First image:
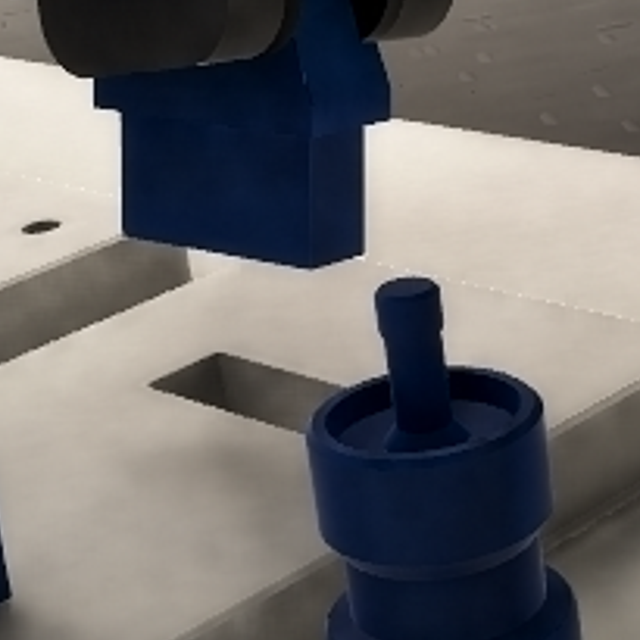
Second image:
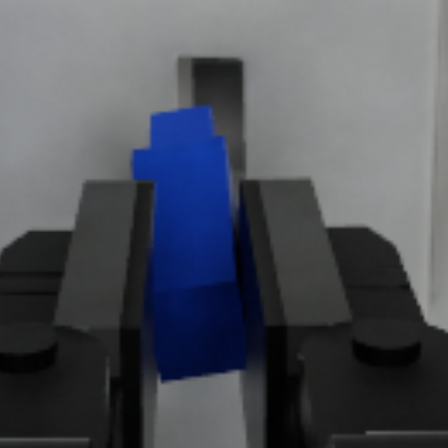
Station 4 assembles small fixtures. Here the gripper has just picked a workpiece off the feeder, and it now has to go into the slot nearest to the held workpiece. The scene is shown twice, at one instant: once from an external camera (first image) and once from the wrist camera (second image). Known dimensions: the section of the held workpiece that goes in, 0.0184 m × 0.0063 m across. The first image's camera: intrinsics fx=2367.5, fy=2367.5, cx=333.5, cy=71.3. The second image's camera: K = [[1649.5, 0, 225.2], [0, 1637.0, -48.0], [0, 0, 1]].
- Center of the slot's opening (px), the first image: [264, 391]
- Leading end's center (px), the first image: [241, 245]
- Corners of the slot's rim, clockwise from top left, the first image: [144, 384], [218, 350], [390, 398], [315, 437]
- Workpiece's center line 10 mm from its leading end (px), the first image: [239, 111]
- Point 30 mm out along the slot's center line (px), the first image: [205, 6]
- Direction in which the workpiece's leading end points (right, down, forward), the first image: [0.00, 0.99, 0.15]
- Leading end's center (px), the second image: [195, 185]
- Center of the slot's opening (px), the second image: [211, 136]
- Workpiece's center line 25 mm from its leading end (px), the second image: [197, 321]
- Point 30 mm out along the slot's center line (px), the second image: [163, 280]
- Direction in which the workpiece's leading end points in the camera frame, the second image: [-0.03, -0.37, 0.93]
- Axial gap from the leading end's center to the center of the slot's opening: 11.6 mm
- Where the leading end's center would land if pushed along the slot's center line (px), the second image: [212, 135]
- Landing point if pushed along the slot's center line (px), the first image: [263, 390]
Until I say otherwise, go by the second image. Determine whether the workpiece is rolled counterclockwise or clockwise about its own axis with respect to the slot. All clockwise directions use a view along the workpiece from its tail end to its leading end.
Counterclockwise
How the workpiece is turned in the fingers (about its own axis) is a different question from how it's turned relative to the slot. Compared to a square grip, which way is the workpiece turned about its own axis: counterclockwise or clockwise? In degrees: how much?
Counterclockwise, 9.6 degrees
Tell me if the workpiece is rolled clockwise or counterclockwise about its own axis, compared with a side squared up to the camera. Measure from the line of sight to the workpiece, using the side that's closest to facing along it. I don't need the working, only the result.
Counterclockwise
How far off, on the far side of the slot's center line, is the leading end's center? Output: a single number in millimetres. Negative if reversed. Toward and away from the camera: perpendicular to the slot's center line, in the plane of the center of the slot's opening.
-0.2
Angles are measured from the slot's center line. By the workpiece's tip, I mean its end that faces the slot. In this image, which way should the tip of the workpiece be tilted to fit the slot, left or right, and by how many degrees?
Right, 9.4 degrees
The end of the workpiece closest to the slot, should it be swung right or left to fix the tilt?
It should be swung right.
